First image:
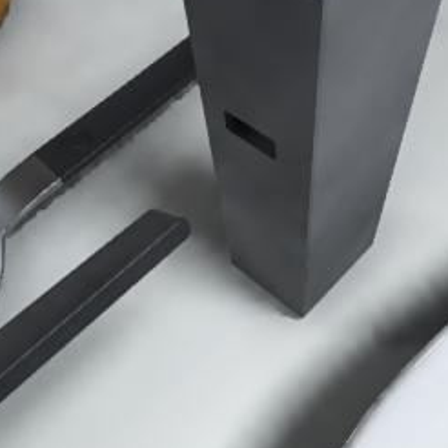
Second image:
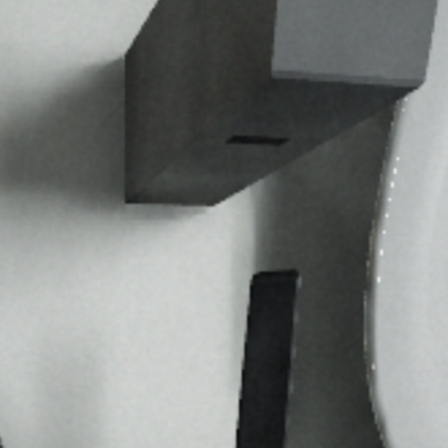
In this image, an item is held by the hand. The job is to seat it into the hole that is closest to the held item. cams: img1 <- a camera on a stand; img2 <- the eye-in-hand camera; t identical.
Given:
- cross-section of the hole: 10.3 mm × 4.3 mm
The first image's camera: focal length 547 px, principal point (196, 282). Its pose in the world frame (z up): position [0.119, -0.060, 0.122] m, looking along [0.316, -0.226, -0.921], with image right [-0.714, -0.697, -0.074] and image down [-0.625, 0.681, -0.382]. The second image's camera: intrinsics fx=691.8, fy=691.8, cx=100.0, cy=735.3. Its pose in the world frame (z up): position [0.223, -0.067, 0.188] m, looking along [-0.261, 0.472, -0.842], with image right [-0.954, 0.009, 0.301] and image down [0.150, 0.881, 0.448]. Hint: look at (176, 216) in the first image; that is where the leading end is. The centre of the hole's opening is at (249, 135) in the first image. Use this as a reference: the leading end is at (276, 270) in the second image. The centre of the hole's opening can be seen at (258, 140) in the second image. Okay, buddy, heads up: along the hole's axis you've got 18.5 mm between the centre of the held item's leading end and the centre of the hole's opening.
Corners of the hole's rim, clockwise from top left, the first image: (223, 109), (275, 142), (276, 161), (226, 129)
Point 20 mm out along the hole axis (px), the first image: (154, 222)
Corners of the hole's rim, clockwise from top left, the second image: (224, 142), (233, 135), (292, 138), (281, 145)
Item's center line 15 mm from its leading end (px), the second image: (267, 367)
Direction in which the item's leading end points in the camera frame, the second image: [0.00, -0.91, -0.41]
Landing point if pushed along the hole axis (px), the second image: (288, 135)
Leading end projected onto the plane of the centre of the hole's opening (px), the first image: (268, 130)
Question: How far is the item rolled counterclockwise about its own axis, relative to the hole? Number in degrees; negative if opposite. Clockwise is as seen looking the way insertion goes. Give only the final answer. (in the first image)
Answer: +30
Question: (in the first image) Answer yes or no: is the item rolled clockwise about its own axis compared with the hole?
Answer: No
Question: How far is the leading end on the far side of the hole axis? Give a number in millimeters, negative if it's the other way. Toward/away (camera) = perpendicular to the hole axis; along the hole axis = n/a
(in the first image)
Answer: -5.1
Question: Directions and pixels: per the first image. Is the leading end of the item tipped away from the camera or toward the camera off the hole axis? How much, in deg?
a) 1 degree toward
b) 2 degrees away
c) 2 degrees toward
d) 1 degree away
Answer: b
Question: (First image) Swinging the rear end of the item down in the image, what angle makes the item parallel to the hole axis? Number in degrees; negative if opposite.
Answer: +3
